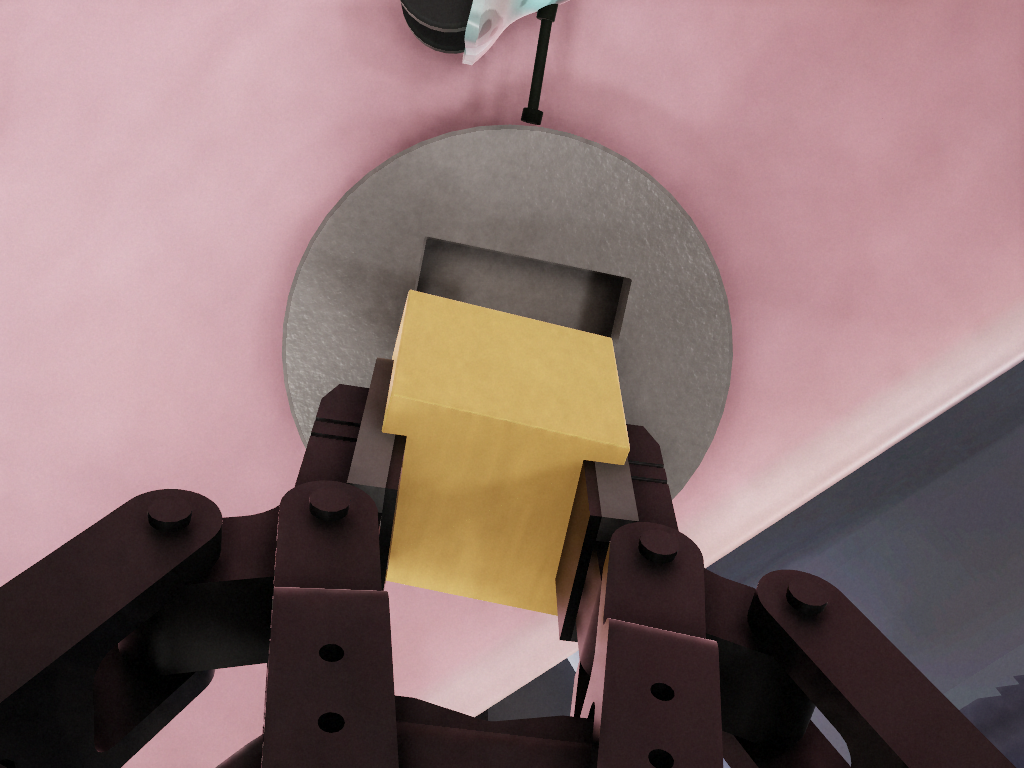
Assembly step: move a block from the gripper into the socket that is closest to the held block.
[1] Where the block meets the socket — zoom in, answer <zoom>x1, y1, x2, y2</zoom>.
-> <zoom>230, 60, 790, 620</zoom>
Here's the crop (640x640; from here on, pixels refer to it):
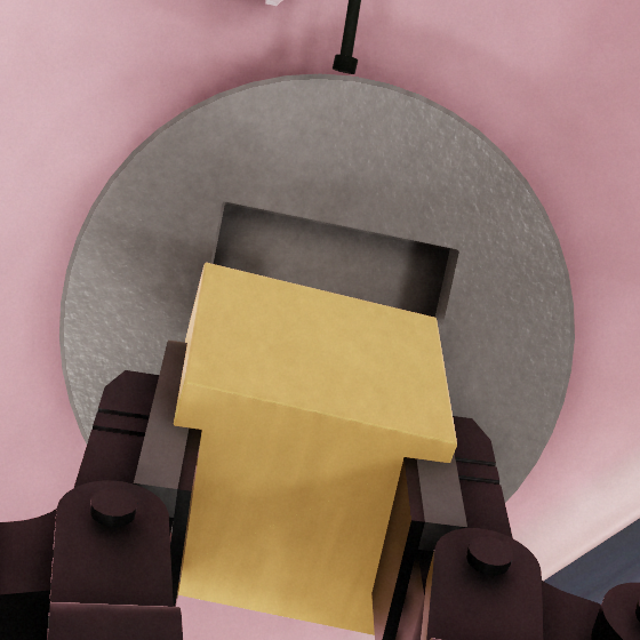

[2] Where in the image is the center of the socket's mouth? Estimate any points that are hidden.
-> x=318, y=337

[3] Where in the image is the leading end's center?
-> x=293, y=383

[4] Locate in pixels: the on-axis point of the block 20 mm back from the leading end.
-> x=291, y=459

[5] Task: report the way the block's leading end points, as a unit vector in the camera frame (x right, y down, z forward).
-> [0.00, -0.51, 0.86]

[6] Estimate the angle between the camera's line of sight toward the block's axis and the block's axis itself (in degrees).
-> 31°

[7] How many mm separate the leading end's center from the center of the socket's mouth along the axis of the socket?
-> Can't tell exactly from nearly end-on: about 7 to 30 mm. A look from the side would help.

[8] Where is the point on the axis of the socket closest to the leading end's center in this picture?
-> x=322, y=359

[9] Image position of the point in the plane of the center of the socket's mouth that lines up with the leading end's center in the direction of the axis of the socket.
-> x=293, y=359

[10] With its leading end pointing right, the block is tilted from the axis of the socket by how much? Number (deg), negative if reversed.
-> 1

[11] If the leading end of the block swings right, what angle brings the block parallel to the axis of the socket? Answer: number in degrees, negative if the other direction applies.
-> -1

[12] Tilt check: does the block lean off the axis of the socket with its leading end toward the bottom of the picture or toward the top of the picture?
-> Up

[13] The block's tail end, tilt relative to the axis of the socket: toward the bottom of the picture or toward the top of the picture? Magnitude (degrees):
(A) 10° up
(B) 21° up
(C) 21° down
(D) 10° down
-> C

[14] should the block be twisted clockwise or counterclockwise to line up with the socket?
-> counterclockwise

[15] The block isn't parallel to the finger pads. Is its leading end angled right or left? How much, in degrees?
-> 0°

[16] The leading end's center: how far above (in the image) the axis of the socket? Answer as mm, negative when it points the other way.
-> -3.6

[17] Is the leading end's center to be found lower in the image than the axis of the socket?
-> Yes

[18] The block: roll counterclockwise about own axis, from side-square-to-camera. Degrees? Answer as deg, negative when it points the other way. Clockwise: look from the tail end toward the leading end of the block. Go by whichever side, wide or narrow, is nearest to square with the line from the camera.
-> -13

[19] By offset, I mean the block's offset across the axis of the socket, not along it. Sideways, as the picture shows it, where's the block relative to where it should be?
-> Too far left

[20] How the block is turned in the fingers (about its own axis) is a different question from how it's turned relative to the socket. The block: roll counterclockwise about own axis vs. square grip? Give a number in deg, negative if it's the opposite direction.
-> -6

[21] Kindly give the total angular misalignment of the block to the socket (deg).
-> 21°
